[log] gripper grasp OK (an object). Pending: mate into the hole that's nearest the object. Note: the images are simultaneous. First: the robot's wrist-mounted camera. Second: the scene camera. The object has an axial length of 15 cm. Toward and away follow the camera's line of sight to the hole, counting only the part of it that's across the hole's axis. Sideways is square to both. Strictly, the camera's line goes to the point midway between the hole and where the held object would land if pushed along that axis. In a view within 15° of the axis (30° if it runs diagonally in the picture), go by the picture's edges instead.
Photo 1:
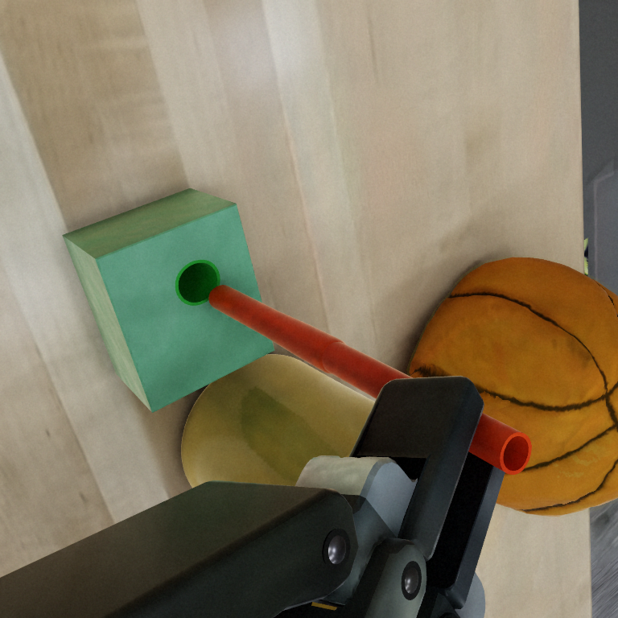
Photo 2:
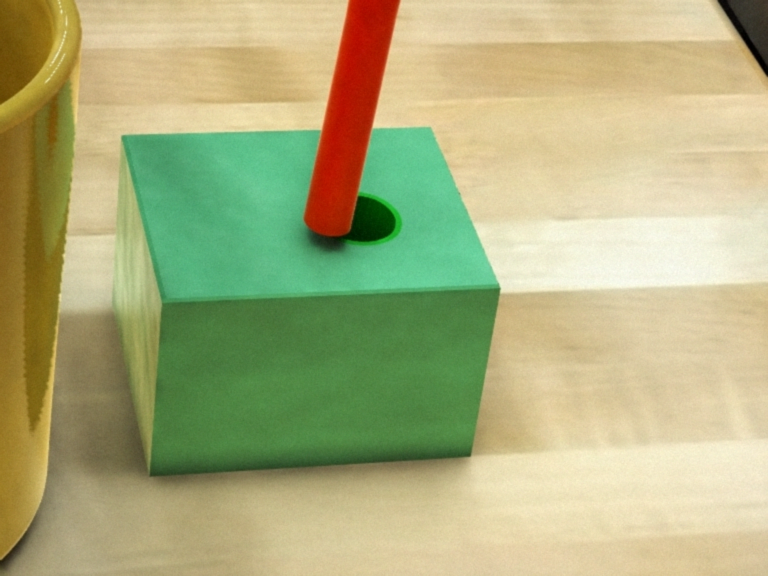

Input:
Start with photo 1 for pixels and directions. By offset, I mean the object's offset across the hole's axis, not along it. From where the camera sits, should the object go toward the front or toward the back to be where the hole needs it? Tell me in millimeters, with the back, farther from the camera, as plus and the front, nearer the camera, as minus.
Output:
-9.6 mm
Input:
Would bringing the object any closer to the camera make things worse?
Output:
No
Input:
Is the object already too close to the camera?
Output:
No
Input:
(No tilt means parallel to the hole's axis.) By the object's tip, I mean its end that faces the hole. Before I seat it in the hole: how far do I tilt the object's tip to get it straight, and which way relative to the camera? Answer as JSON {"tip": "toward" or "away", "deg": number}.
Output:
{"tip": "toward", "deg": 6}
